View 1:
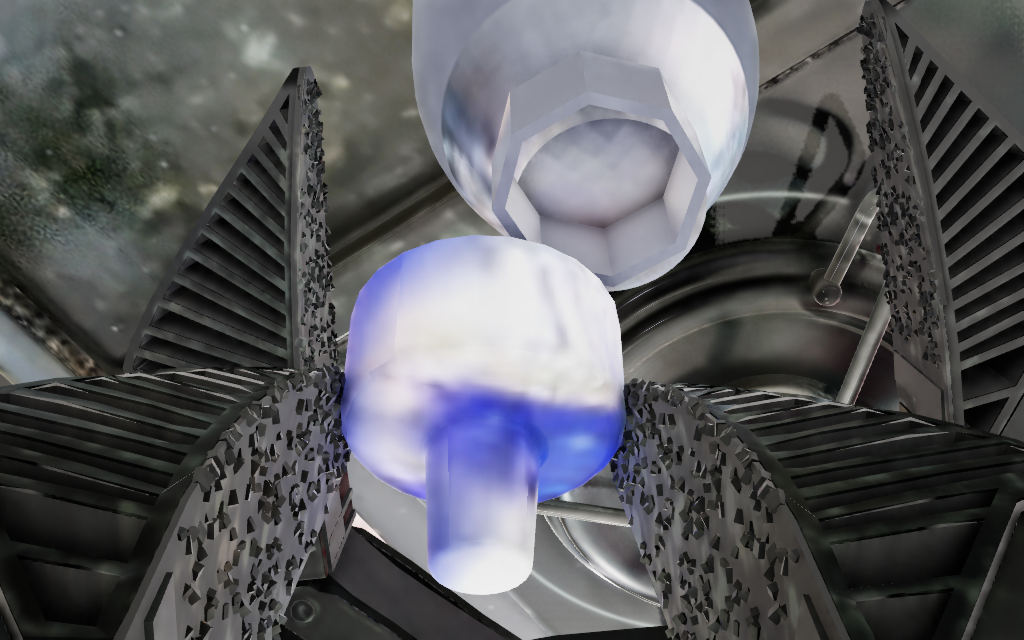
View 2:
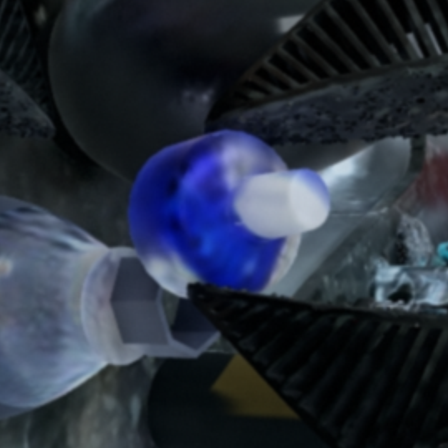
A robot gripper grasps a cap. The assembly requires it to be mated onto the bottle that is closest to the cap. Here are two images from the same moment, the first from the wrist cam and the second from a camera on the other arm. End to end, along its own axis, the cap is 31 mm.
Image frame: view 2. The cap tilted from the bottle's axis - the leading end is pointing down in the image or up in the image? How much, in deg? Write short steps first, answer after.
Leading end at (194, 221)
30 mm back along its center line: (307, 199)
If it were straight, that would be at (335, 212)
The difference has a component of 11.7 px up in the image
At about 5.9 px/mm, that's 11.7 / 5.9 = 2.0 mm
Its back end leans asin(2.0 / 30) = 4° that way, so its leading end points down in the image
Answer: Down, 4°
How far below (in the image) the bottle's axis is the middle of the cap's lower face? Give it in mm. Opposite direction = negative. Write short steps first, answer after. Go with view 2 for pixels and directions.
Leading end at (194, 221), bottle at (194, 297)
Gap along the axis ≈ 8.0 mm
Pushed straight on, it lands at (161, 224)
Its miss has a component of 75.1 px up in the image
Scale that way ≈ 4.97 px/mm
Offset = 75.1 / 4.97 = 15.1 mm
Answer: -15.1
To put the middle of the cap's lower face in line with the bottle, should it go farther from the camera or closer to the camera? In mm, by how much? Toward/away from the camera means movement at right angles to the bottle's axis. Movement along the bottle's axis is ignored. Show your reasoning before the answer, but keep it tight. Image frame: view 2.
View 2: leading end at (194, 221), bottle at (194, 297)
View 1: leading end at (485, 327), bottle at (601, 194)
Let g be the gap along the axis, d the offset away from view 2's camera, and s the offset downward in view 2
s ≈ -15.1 mm
In view 2 it looks 0.0 mm out along the axis: 0.8 g + 0.6 d + 0.03 s = 0.0
In view 1 it looks 12.3 mm out along the axis: 0.46 g - 0.89 d + 0.01 s = 12.3
Solving: g = 8.0 mm, d = -9.9 mm
Answer: Farther, 9.9 mm
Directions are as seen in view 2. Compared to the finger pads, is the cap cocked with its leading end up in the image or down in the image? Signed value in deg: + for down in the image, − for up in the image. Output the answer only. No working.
0
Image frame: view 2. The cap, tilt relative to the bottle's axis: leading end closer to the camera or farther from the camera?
Farther
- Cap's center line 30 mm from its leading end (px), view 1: (480, 562)
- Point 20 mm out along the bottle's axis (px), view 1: (617, 286)
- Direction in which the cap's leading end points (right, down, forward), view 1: [0.00, -0.75, 0.66]
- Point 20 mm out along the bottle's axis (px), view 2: (278, 296)
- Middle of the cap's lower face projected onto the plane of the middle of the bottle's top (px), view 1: (485, 290)
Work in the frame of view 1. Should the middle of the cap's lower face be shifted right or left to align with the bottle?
Right
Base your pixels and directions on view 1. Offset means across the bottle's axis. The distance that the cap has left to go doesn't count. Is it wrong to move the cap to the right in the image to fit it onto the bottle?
No
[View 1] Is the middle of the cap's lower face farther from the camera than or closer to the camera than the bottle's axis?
Farther
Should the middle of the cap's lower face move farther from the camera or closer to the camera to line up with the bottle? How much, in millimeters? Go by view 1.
Closer, 11.4 mm
